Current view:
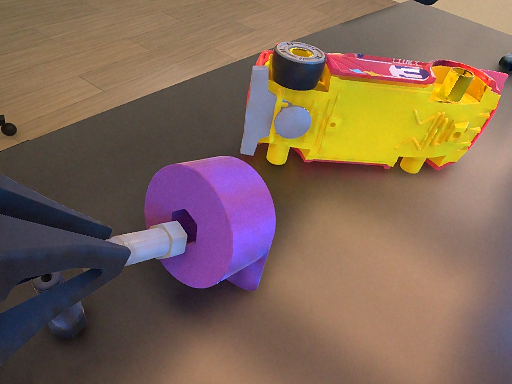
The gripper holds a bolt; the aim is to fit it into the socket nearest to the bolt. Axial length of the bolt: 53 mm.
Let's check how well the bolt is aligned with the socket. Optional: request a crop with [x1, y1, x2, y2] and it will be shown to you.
[70, 160, 190, 280]
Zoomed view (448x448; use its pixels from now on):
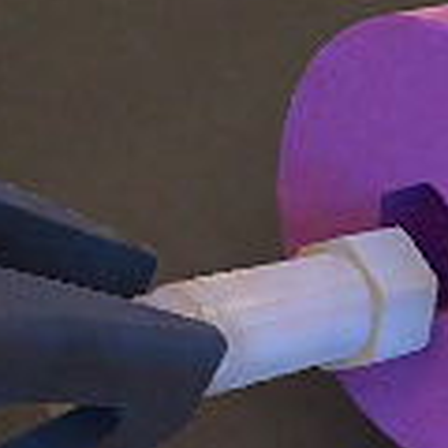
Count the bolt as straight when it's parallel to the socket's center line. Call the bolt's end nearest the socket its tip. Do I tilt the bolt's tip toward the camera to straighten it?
Yes.
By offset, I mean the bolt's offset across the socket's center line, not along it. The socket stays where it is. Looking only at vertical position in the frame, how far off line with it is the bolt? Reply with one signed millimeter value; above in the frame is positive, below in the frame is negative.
-3.6 mm
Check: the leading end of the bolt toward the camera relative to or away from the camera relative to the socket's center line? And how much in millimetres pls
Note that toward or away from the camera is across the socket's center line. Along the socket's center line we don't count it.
Away, 7.2 mm
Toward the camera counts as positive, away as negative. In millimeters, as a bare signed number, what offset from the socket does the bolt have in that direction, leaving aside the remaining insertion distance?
-7.2
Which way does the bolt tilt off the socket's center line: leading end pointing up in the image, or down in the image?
Down
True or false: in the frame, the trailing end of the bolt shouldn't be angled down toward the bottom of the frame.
False
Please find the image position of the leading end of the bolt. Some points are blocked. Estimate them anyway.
(389, 291)
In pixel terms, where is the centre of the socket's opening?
(424, 252)
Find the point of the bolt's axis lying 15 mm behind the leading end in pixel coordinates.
(312, 310)
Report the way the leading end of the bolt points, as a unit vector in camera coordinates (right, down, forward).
[0.54, -0.07, 0.84]
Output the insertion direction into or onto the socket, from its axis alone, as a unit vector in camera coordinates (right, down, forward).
[0.60, -0.19, 0.78]
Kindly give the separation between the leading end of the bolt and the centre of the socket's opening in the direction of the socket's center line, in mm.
3.0 mm
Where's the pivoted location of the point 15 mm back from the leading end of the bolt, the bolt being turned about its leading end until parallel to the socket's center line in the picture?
(307, 322)
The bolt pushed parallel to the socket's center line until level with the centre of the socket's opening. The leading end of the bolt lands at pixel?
(404, 285)
